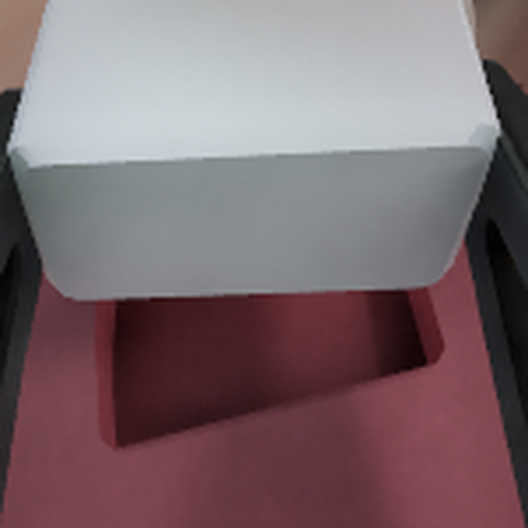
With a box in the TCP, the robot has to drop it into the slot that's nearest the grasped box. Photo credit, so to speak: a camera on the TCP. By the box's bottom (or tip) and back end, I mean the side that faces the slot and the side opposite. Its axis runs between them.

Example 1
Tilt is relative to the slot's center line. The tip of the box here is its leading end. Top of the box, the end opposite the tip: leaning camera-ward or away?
Away

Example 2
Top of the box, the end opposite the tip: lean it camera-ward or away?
Camera-ward

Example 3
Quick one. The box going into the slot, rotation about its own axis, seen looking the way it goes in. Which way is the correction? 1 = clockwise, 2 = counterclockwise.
2
